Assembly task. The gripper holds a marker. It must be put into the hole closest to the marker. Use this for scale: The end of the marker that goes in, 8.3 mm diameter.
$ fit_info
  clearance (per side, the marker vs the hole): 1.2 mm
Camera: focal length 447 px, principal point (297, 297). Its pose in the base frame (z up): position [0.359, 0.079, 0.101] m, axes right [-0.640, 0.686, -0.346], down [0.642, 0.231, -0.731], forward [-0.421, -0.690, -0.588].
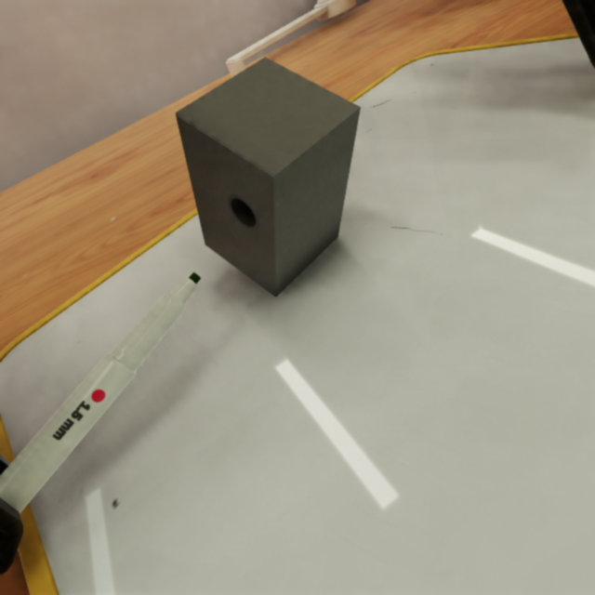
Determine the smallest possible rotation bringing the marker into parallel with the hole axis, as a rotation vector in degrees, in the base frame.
[0, -11, 1]

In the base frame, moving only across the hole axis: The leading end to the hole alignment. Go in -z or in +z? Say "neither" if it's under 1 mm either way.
+z

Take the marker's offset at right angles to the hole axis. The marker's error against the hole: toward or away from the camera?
Away

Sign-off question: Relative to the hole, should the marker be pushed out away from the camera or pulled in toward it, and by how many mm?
In toward the camera, 2.9 mm

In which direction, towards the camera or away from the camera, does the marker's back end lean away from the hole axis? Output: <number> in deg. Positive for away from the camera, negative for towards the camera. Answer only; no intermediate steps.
6

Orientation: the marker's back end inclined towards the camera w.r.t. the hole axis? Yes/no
no

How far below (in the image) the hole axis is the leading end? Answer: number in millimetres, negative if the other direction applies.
5.6

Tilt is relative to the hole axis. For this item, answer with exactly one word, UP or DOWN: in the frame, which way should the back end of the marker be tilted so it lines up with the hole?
UP

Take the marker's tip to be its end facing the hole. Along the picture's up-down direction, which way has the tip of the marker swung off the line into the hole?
Upward
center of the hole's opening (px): (243, 212)
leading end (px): (197, 275)
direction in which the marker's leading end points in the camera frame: [0.57, -0.76, 0.29]
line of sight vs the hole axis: 63°
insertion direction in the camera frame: [0.64, -0.64, 0.42]
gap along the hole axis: 24.0 mm
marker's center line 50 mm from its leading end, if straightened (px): (52, 397)
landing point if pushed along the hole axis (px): (251, 229)
